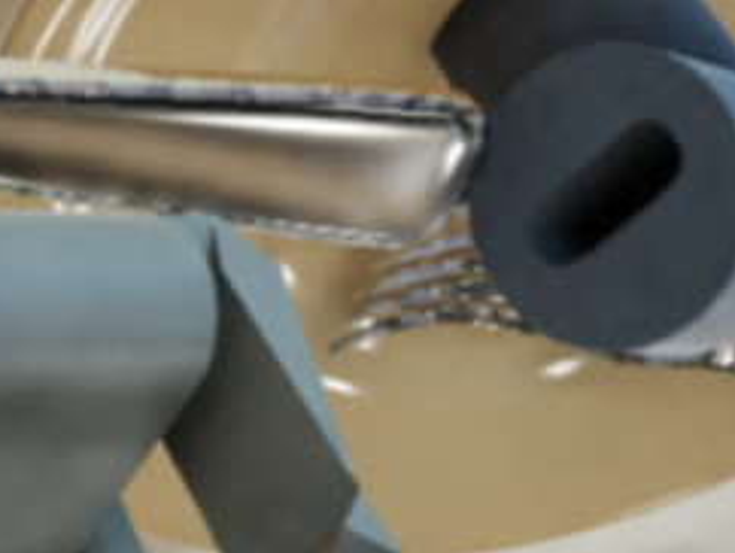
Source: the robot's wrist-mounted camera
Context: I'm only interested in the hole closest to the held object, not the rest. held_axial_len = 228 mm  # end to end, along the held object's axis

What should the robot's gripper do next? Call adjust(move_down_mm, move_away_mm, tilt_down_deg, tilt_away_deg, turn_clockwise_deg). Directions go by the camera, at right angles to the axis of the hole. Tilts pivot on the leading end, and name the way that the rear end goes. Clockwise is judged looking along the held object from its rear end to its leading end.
adjust(0.1, -1.7, -2, -12, 0)
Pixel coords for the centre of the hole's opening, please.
(602, 195)
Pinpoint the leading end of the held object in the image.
(469, 174)
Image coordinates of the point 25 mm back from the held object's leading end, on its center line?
(300, 156)
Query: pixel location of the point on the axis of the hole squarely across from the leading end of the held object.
(483, 177)
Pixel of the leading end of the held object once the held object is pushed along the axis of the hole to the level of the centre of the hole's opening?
(589, 192)
